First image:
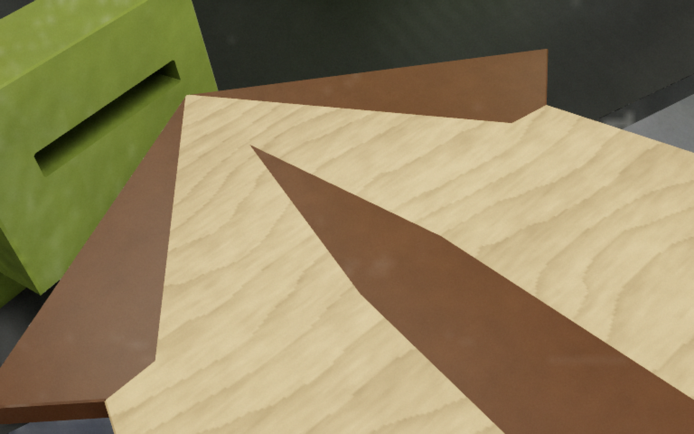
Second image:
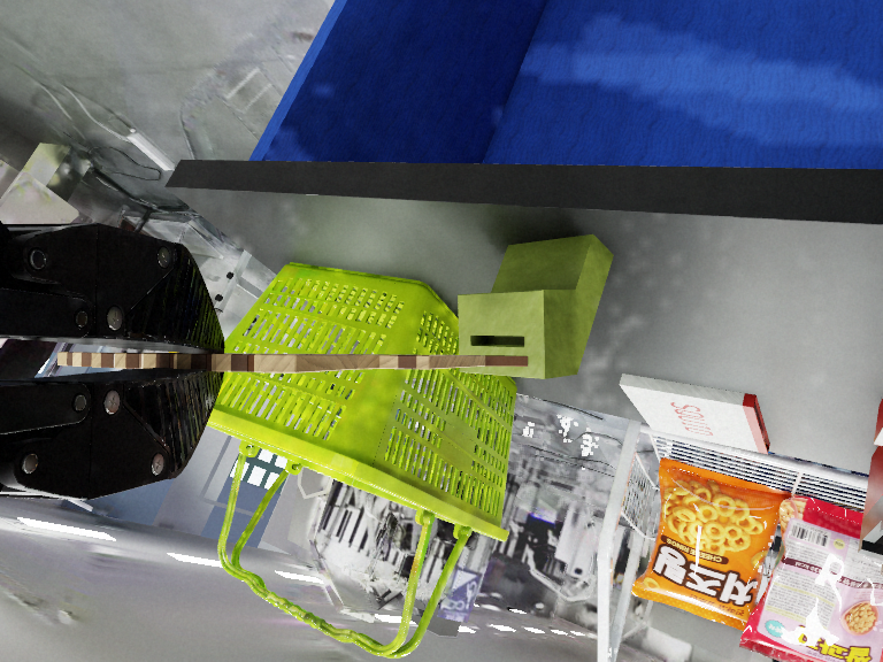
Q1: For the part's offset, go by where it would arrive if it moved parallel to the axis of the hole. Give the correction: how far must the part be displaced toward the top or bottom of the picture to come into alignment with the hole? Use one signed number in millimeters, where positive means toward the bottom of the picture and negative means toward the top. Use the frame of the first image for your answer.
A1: +7.9 mm

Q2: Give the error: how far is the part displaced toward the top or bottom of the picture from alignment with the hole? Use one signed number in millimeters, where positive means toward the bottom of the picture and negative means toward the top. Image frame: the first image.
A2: -7.9 mm

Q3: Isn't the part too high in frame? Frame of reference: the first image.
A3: Yes

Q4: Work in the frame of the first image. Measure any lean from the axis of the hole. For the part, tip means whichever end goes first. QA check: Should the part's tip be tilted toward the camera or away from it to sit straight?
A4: The tip should be tilted 8° toward the camera.

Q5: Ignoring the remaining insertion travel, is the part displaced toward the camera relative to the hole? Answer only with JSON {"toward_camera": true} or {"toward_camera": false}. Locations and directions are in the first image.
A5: {"toward_camera": true}

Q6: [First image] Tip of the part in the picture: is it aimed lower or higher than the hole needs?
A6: higher

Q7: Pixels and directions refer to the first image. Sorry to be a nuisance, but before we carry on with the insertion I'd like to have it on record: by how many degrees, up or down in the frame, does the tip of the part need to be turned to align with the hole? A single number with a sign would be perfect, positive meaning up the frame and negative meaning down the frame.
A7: -14°
